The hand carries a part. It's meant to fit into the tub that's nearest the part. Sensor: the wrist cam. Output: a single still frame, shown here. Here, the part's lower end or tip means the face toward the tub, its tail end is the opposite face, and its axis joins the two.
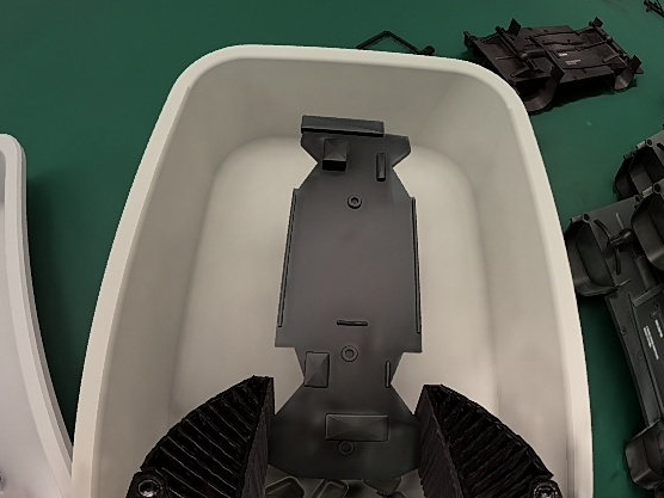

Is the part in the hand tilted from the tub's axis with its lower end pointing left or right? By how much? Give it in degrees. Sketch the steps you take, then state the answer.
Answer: Lower end at (351, 279)
10 mm back along its center line: (353, 270)
If it were straight, that would be at (353, 270)
The difference has a component of 0.7 px right
At about 3.19 px/mm, that's 0.7 / 3.19 = 0.2 mm
Its tail end leans asin(0.2 / 10) = 1° that way, so its lower end points left
Final answer: left, 1 degree

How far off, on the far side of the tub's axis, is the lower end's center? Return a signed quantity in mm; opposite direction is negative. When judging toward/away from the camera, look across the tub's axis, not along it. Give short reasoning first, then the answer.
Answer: Lower end at (351, 279), tub at (344, 302)
Gap along the axis ≈ 3.8 mm
Pushed straight in, it lands at (350, 283)
Its miss has a component of 19.9 px away from the camera
Scale that way ≈ 2.75 px/mm
Offset = 19.9 / 2.75 = 7.2 mm
Final answer: +7.2

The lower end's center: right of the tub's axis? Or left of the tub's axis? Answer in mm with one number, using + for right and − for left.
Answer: +0.5

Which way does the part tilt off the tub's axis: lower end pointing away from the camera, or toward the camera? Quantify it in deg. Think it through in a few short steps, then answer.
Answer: If it were straight, the part would be seen about 18° from end-on
It's seen about 17° from end-on
Its tail end leans 18 - 17 = 1° toward the camera, so its lower end points away from the camera
Final answer: away, 1 degree
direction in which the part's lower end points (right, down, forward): [-0.09, 0.58, 0.81]
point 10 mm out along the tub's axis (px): (346, 294)
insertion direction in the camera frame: [-0.07, 0.59, 0.80]
